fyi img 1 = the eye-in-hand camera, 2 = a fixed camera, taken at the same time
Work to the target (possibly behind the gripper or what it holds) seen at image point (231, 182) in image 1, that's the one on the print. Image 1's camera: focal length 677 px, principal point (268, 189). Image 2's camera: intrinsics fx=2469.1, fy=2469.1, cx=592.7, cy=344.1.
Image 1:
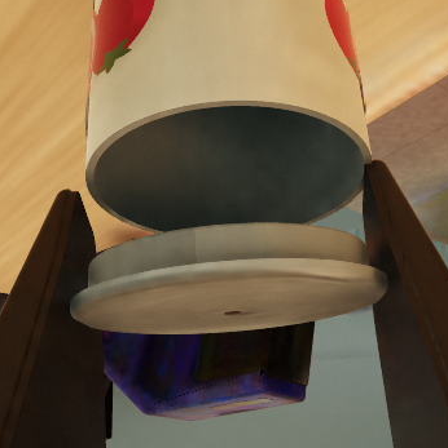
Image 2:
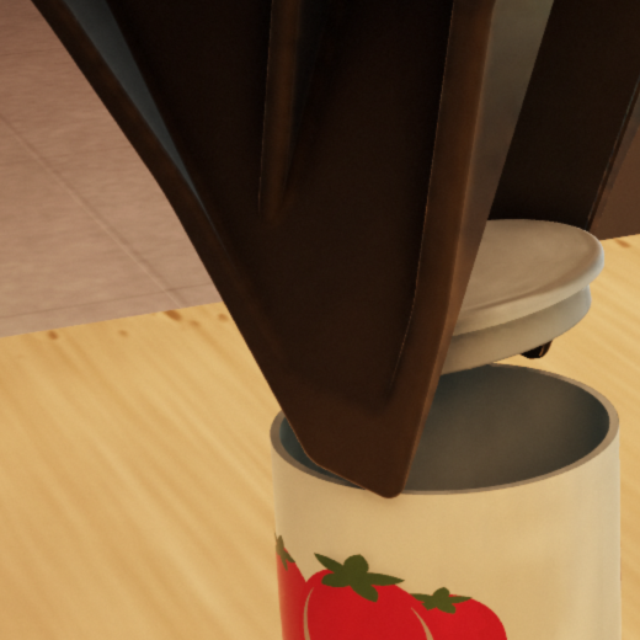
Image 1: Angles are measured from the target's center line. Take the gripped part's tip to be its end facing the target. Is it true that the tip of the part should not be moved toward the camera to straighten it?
Yes
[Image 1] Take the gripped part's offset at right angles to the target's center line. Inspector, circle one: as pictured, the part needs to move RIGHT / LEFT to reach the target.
Right
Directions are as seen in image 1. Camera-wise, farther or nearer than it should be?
Farther
